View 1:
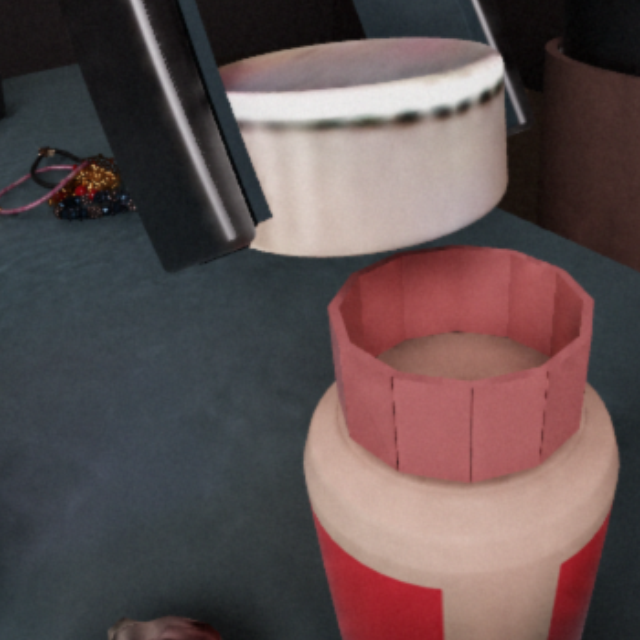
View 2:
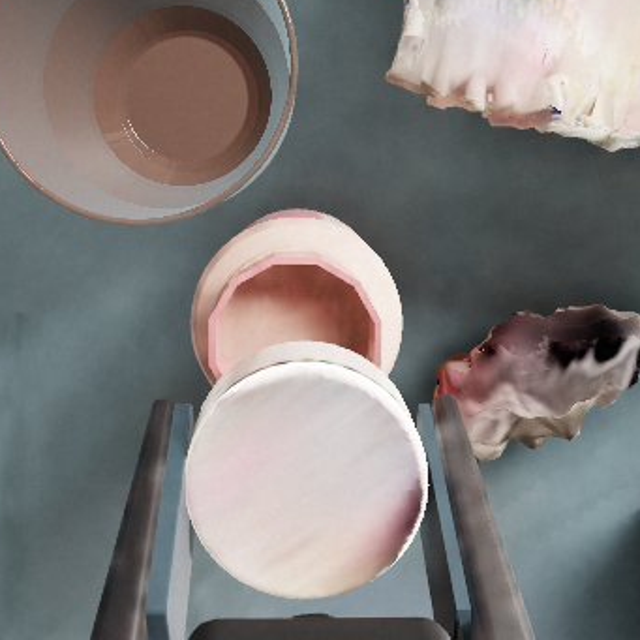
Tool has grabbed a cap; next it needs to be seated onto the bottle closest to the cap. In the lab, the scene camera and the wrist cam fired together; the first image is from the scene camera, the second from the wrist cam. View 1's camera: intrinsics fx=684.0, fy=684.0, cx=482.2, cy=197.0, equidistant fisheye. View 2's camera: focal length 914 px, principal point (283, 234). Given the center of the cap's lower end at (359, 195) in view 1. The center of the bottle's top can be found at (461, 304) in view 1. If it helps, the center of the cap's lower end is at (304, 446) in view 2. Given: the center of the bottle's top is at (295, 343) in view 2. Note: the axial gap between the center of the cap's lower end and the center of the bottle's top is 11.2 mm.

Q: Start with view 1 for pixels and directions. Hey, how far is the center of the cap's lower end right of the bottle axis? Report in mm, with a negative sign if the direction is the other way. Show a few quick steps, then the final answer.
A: Leading end at (359, 195), bottle at (461, 304)
Gap along the axis ≈ 11.2 mm
Pushed straight on, it lands at (363, 266)
Its miss has a component of 97.1 px left
Scale that way ≈ 7.24 px/mm
Offset = 97.1 / 7.24 = 13.4 mm
So: -13.4

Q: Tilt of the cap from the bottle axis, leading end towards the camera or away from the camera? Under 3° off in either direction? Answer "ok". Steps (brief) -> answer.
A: Leading end at (359, 195)
10 mm back along its center line: (351, 125)
If it were straight, that would be at (356, 126)
The difference has a component of 0.8 px away from the camera
At about 2.21 px/mm, that's 0.8 / 2.21 = 0.4 mm
Its rear end leans asin(0.4 / 10) = 2° that way, so its leading end points towards the camera
So: ok

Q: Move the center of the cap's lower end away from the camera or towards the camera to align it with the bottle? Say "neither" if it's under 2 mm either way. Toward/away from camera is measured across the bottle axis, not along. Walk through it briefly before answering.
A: Leading end at (359, 195), bottle at (461, 304)
Gap along the axis ≈ 11.2 mm
Pushed straight on, it lands at (363, 266)
Its miss has a component of 40.6 px away from the camera
Scale that way ≈ 3.61 px/mm
Offset = 40.6 / 3.61 = 11.2 mm
So: towards
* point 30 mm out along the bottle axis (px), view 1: (464, 78)
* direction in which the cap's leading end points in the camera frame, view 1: [0.05, 0.93, 0.36]
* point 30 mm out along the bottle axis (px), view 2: (293, 375)
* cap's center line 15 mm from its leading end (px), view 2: (305, 477)
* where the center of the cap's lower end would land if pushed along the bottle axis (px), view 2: (304, 430)
